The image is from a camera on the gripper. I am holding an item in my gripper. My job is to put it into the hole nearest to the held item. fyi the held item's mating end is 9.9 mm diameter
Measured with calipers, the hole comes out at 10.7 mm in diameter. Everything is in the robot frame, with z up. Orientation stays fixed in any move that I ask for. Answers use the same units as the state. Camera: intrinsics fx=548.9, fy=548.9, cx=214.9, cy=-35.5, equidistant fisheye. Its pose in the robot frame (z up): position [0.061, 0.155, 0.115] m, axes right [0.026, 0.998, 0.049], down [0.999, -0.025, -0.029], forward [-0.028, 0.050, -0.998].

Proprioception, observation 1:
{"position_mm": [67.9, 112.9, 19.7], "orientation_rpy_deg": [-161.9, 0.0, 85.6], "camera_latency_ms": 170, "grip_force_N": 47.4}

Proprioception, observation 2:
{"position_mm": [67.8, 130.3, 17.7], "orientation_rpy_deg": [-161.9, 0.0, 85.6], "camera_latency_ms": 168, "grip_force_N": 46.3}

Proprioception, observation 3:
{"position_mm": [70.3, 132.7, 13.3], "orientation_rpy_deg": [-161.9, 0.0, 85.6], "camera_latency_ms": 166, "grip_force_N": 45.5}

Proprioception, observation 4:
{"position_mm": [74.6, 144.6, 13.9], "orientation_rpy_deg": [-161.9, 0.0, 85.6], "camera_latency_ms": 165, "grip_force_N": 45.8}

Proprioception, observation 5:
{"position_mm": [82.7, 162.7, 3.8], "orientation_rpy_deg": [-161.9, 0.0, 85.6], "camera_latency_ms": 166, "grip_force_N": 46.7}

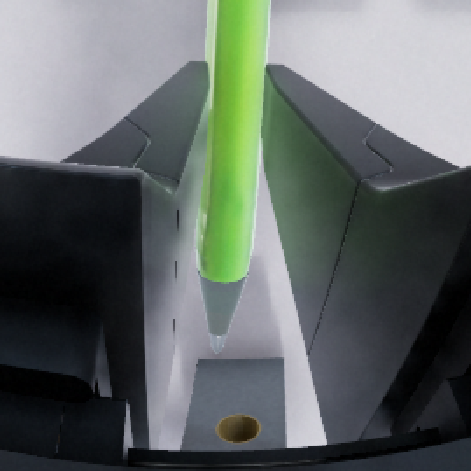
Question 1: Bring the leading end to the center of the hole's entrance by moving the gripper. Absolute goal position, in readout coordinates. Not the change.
[109.1, 167.6, 5.9]
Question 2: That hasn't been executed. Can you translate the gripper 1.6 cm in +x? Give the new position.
[98.7, 162.7, 3.8]
